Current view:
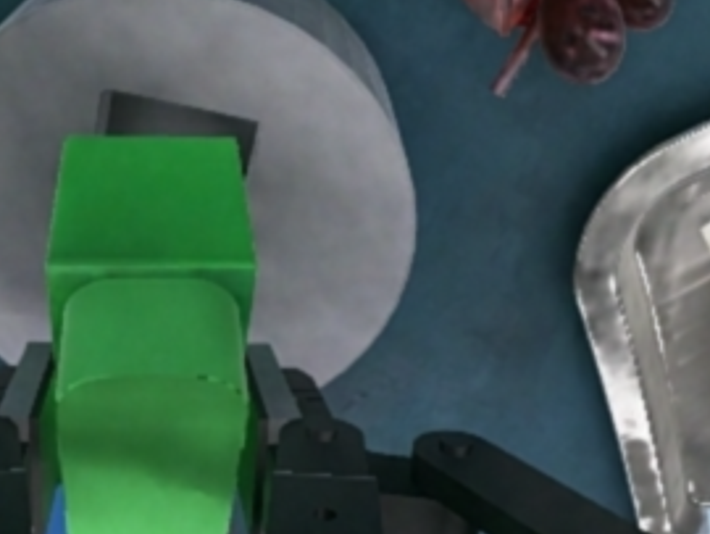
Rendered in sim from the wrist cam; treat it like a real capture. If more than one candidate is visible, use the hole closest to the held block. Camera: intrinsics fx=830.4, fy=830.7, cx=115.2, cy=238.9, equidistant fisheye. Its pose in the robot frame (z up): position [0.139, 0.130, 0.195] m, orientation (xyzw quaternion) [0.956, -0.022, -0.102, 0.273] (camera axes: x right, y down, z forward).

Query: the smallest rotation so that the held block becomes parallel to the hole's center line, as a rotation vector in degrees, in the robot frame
[-8, -8, 0]
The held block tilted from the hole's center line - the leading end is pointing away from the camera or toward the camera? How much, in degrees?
toward, 5°
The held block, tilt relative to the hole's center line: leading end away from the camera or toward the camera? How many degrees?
toward, 5°
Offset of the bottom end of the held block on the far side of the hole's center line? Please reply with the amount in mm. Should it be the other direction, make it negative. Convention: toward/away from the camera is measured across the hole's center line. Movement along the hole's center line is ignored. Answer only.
-1.6
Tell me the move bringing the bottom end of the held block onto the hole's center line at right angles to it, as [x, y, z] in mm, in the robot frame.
[-0.3, -1.6, 0.0]
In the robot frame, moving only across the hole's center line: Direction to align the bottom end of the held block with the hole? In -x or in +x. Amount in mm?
-x, 0.3 mm
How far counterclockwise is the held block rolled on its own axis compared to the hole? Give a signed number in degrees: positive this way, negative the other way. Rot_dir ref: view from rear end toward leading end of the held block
8
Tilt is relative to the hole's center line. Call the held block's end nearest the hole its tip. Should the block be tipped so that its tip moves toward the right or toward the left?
Its tip should move toward the right.
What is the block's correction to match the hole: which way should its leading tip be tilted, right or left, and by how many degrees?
Right, 10 degrees
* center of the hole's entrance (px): (156, 239)
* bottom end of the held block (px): (148, 265)
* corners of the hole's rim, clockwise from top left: (99, 87), (265, 122), (202, 366), (66, 335)
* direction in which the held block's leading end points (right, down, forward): [0.03, -0.64, 0.77]
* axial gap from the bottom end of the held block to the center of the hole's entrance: 12.7 mm
